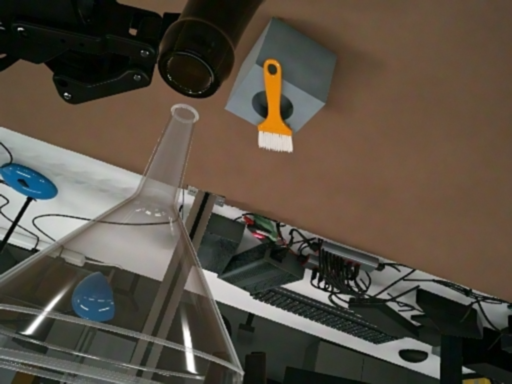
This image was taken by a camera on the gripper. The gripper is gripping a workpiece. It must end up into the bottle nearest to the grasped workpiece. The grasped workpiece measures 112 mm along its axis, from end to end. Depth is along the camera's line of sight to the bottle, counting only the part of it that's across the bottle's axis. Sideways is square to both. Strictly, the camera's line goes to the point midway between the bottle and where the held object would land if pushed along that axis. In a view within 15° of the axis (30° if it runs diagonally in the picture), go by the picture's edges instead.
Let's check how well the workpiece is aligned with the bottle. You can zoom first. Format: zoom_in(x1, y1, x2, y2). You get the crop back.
zoom_in(90, 0, 270, 180)
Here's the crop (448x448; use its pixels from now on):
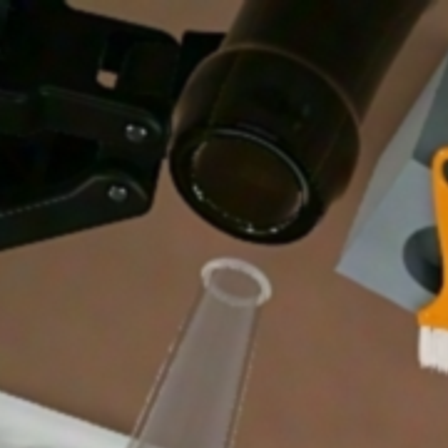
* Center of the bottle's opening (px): x=244, y=187
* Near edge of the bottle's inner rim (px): x=261, y=150
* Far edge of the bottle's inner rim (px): x=229, y=221
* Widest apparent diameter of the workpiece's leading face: 72 px
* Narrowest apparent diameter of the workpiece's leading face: 41 px
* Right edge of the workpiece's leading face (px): x=270, y=293
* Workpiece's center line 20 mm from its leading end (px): x=206, y=372
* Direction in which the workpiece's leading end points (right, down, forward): [0.19, -0.86, 0.48]
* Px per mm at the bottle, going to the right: 5.9
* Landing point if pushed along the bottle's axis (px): x=260, y=230
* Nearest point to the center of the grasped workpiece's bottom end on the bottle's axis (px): x=220, y=237

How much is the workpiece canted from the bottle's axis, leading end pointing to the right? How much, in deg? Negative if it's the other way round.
-5

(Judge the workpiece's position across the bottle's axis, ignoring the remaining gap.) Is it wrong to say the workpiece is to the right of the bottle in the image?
No

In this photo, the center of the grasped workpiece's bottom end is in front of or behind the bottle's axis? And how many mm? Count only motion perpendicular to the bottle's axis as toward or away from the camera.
8.4 mm behind

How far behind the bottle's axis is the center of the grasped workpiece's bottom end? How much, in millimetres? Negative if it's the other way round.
8.4
